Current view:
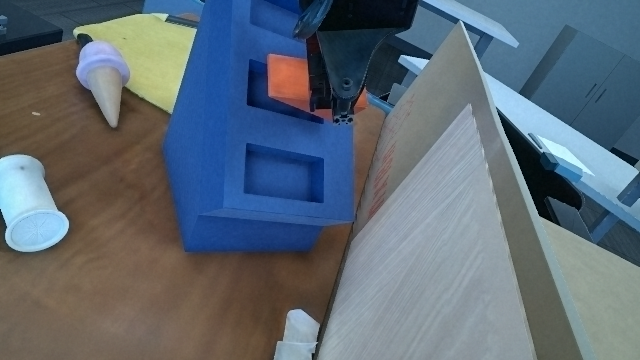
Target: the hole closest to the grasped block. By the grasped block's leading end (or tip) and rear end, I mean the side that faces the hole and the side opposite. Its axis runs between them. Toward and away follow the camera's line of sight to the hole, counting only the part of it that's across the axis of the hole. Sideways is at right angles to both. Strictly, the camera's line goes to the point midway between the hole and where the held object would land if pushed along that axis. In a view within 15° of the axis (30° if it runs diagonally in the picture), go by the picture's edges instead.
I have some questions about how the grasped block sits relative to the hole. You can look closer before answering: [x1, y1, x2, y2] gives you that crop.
[200, 10, 380, 190]
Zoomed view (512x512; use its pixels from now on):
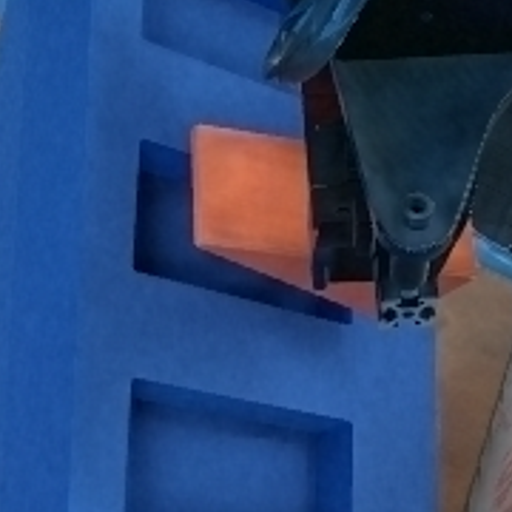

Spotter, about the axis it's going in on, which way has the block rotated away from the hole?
Clockwise

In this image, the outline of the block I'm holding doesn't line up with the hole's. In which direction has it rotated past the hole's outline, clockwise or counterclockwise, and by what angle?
Clockwise, 2°.

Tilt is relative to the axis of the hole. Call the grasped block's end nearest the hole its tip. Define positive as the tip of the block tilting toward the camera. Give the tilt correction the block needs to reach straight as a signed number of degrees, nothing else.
-11

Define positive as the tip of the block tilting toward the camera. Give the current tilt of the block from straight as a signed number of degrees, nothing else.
11

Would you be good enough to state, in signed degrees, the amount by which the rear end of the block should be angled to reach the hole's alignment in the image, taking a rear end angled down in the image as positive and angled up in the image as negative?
+4°

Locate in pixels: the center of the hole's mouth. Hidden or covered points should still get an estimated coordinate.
(249, 235)

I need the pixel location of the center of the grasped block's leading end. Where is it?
(294, 231)

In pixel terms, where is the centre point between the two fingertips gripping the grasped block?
(370, 204)

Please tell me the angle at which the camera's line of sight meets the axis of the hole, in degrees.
40

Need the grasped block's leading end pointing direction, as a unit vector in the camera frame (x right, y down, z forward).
[-0.69, 0.32, 0.65]

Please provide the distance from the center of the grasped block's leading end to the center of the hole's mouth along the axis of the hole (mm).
15

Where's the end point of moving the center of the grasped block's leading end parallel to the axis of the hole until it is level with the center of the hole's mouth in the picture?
(256, 252)
